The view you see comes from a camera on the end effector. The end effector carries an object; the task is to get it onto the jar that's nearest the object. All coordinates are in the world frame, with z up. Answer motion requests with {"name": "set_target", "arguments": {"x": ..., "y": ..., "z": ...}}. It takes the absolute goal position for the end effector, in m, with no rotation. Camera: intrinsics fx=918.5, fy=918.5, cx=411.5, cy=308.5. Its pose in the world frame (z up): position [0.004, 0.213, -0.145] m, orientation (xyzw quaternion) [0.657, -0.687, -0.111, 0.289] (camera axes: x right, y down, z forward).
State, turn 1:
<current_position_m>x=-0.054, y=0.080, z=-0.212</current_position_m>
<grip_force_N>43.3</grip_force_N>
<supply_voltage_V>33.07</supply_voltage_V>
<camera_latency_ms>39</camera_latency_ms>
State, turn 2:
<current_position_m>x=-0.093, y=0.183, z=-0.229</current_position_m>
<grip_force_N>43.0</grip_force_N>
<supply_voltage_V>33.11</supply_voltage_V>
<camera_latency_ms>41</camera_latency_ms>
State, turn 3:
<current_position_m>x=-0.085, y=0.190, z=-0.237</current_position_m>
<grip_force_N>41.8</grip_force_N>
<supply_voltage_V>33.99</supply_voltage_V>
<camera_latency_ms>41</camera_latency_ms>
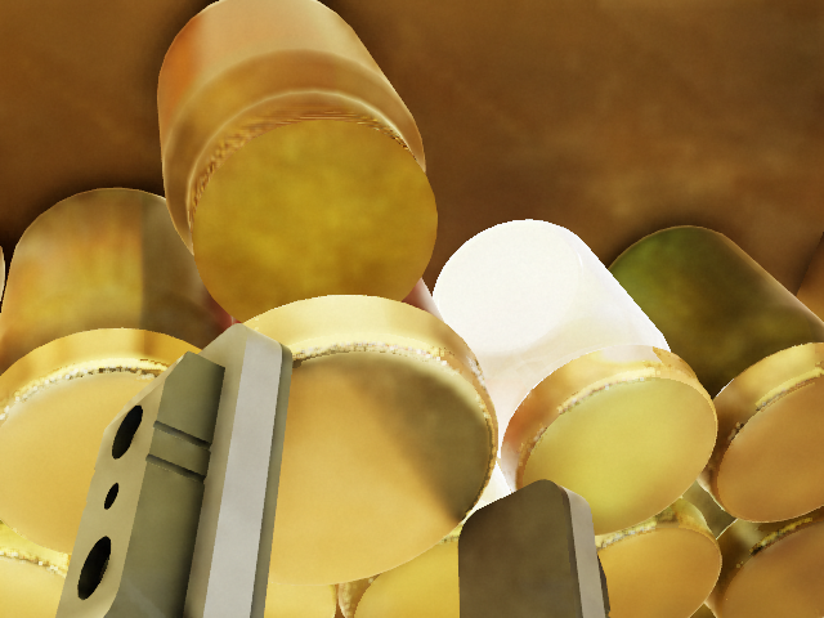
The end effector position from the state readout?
x=-0.085, y=0.190, z=-0.237
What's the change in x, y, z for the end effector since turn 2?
x=0.008, y=0.007, z=-0.008
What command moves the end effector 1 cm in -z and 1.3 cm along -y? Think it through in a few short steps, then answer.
Now at x=-0.085, y=0.190, z=-0.237
Move by x=0.000, y=-0.013, z=-0.010
x: -0.085 + 0.000 = -0.085
y: 0.190 - 0.013 = 0.177
z: -0.237 - 0.010 = -0.247
Answer: {"name": "set_target", "arguments": {"x": -0.085, "y": 0.177, "z": -0.247}}
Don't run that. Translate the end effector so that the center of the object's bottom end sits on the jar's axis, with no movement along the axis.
{"name": "set_target", "arguments": {"x": -0.067, "y": 0.186, "z": -0.237}}
